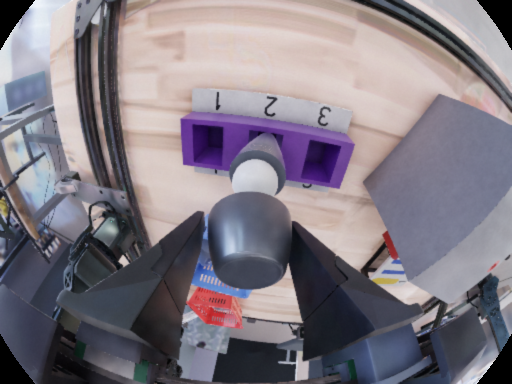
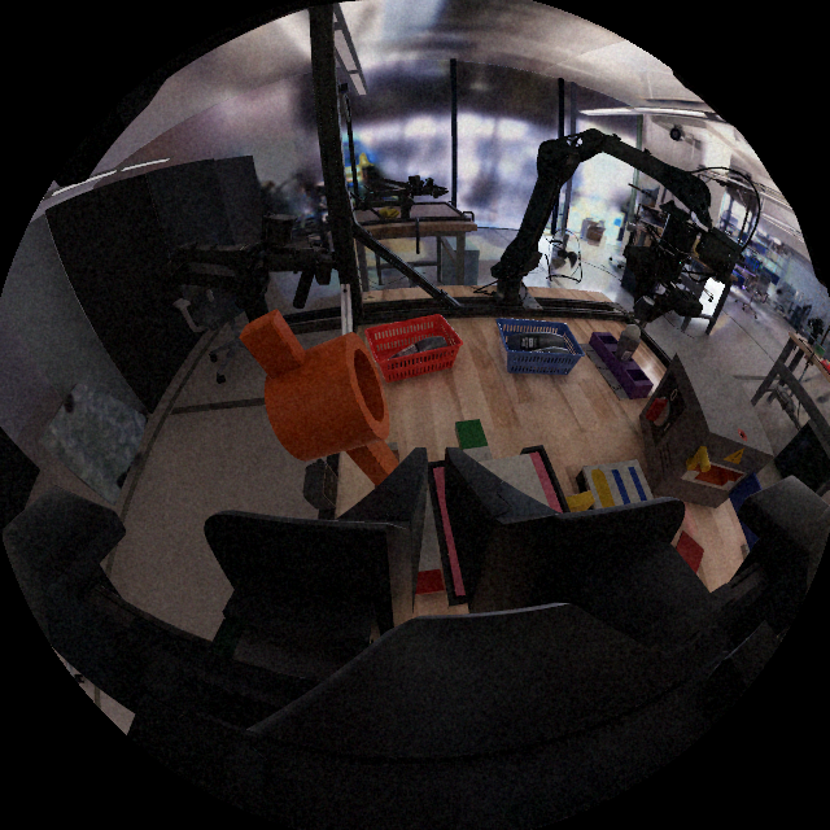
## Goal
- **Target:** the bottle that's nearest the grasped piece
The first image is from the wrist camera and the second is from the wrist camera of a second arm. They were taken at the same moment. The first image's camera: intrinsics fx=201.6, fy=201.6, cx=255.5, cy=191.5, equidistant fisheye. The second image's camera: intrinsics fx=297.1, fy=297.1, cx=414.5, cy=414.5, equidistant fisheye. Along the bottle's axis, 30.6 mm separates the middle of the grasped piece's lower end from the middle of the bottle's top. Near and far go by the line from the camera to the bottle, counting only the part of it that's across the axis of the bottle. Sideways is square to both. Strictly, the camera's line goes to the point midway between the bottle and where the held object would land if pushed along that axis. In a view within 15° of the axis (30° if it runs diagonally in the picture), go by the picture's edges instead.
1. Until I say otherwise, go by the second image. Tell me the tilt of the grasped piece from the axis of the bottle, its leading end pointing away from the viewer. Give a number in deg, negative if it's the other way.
+5
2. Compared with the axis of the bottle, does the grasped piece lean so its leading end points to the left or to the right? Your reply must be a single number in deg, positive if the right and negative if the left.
-7
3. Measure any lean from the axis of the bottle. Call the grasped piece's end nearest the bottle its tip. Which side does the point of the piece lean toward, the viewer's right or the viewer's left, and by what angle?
The viewer's left, 7°
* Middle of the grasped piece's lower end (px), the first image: (249, 225)
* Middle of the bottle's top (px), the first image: (251, 195)
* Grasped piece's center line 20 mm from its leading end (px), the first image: (250, 254)
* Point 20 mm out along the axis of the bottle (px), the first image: (247, 215)
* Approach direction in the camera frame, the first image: [0.12, -0.57, 0.81]
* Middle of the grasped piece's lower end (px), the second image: (642, 313)
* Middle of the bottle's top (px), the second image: (635, 325)
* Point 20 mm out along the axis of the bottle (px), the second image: (638, 317)
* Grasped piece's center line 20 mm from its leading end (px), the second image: (646, 305)
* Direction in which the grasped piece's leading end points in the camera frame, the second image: [0.02, 0.55, 0.84]
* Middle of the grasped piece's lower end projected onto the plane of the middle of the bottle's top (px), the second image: (637, 326)
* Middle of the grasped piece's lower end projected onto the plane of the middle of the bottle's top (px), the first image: (256, 192)
